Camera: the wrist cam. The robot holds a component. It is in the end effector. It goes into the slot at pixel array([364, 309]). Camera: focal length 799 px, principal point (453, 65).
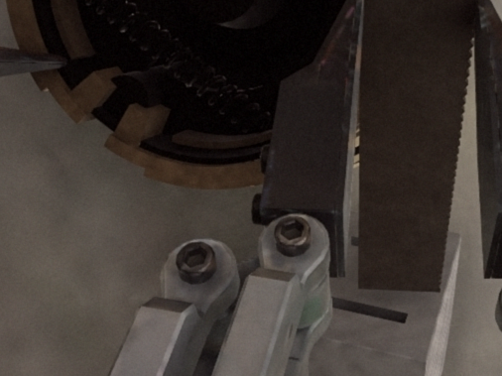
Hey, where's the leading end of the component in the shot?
(399, 288)
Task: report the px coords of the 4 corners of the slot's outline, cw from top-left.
(324, 295), (408, 313), (404, 323), (320, 304)
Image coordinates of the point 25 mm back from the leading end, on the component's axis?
(402, 240)
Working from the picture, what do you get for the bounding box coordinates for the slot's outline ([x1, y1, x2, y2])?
[320, 295, 408, 323]
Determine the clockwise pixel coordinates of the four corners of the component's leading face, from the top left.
(358, 284), (440, 287), (440, 292), (358, 288)
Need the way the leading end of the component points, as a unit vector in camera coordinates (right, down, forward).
[-0.09, 0.73, 0.68]
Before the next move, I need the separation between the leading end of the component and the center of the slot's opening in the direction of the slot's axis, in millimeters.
13.3
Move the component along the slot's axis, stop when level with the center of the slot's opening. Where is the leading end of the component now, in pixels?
(397, 317)
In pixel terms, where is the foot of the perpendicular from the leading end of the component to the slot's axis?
(365, 279)
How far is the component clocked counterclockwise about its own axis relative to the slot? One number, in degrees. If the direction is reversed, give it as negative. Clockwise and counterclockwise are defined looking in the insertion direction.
13
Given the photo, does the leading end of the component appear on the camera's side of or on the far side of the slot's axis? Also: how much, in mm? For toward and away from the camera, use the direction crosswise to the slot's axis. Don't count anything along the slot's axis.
2.9 mm to the camera's side
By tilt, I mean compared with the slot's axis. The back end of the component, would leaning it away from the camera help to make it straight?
Yes
